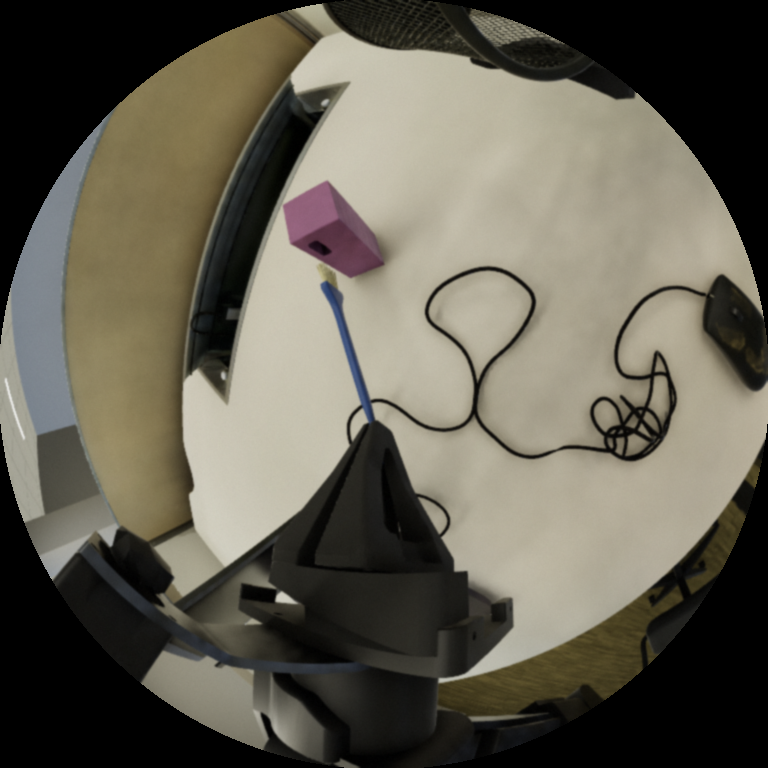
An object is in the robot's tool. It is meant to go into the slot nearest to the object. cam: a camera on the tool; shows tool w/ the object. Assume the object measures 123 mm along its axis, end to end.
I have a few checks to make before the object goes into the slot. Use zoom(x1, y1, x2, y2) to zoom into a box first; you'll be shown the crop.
zoom(270, 170, 480, 380)
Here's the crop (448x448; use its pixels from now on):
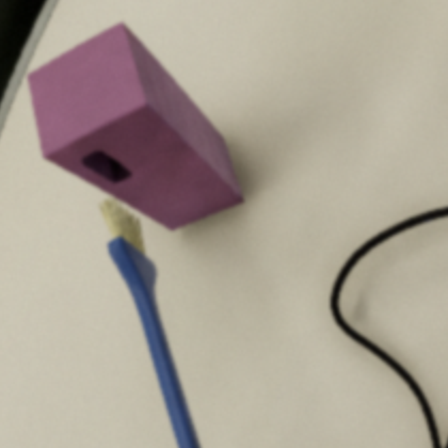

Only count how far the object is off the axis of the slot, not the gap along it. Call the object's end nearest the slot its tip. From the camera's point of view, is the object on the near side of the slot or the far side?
The far side.

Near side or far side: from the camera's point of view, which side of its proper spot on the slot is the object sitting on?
Far side

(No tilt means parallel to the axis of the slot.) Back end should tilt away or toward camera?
away

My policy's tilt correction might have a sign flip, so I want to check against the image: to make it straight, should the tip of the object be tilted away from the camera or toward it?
The tip should be tilted toward the camera.

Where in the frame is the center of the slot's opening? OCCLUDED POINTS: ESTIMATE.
(107, 167)

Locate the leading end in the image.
(119, 210)

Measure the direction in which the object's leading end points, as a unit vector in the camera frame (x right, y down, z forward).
[-0.31, -0.93, 0.19]

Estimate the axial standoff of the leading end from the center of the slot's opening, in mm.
14.2

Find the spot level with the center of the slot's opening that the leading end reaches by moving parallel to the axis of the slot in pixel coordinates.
(109, 171)
